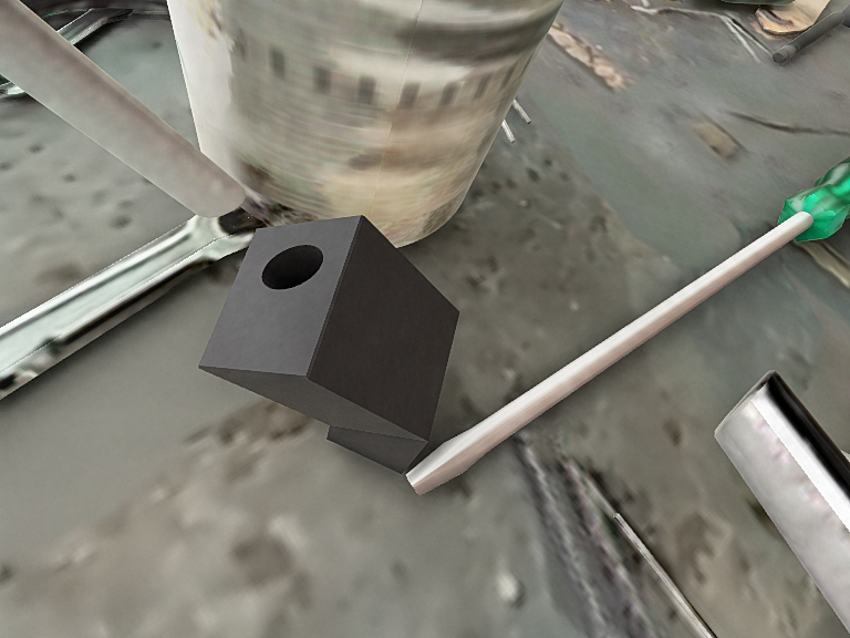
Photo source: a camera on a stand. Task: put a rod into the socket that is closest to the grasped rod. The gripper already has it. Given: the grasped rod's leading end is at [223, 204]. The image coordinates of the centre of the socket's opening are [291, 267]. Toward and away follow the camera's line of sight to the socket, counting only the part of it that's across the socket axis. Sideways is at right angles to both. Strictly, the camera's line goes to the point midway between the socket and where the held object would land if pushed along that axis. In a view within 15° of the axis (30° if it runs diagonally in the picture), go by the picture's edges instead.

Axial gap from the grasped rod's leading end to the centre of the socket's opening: 21.0 mm
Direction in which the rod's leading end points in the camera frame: [0.49, 0.44, 0.75]

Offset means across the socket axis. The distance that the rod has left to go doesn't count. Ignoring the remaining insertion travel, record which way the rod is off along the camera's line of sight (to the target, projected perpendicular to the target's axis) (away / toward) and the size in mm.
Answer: Toward, 2.9 mm

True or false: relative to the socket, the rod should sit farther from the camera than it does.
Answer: True
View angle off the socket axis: 55.4°

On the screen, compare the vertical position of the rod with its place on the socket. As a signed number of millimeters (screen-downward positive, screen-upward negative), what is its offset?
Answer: -1.8 mm
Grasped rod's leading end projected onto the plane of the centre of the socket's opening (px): [303, 265]
